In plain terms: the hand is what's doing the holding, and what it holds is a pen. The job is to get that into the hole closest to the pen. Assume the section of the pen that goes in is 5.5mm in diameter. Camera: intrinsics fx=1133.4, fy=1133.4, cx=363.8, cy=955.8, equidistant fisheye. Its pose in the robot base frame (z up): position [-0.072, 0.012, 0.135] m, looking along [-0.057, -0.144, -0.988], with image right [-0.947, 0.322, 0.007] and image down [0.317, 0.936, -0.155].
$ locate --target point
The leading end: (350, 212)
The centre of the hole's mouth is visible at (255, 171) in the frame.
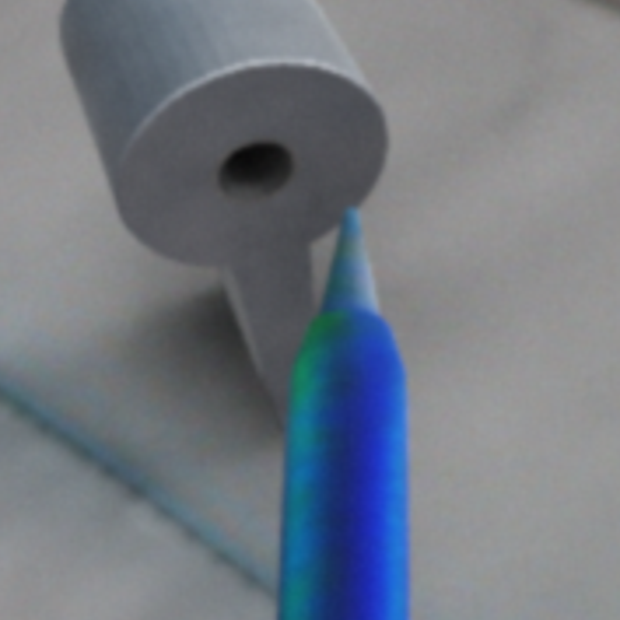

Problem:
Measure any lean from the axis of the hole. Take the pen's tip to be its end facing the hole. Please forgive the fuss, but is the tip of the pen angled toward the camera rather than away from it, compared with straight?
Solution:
No

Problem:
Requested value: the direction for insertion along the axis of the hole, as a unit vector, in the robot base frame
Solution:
[0.00, -1.00, 0.00]

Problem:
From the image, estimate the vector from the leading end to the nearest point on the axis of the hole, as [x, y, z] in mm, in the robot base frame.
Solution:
[8.0, 0.0, 1.8]

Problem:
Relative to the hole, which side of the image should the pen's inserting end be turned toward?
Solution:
Left

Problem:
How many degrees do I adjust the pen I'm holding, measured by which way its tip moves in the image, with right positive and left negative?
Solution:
-18°

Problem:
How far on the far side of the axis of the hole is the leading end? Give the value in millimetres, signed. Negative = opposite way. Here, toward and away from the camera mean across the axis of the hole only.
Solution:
3.9

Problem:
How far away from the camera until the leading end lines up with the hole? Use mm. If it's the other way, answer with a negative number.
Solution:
-3.9

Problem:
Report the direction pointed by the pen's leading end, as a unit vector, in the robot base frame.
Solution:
[-0.33, -0.94, 0.00]

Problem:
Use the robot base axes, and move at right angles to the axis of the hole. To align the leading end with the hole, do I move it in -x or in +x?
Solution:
+x
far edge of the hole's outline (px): (268, 195)
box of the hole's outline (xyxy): [217, 142, 293, 199]
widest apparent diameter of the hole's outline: 79 px
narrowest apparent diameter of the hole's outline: 53 px
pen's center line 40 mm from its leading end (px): (345, 518)
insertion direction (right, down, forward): [-0.32, -0.94, 0.14]
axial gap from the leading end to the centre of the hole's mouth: 8.3 mm
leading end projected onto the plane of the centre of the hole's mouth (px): (327, 167)
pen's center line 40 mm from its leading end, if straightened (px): (491, 500)
